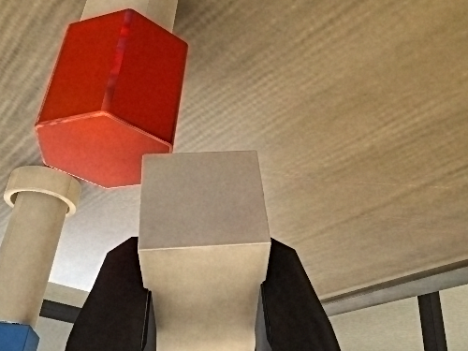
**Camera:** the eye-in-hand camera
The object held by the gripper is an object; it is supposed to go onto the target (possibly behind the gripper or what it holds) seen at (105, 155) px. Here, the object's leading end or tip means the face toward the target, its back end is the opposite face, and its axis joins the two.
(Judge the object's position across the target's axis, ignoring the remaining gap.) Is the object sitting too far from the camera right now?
Yes
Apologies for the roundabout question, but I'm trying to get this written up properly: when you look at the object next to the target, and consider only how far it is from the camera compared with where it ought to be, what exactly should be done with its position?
Move it closer to the camera
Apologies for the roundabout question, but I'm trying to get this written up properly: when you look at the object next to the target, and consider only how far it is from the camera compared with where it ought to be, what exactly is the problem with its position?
It's too far from the camera
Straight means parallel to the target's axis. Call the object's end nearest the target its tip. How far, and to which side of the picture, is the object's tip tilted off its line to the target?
6° to the left
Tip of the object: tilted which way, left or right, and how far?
6° to the left
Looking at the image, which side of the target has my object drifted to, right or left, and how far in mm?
Right, 31 mm
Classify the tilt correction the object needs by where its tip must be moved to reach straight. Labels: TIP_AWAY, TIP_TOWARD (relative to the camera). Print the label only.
TIP_TOWARD
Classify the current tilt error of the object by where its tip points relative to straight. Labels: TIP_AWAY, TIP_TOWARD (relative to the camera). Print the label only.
TIP_AWAY
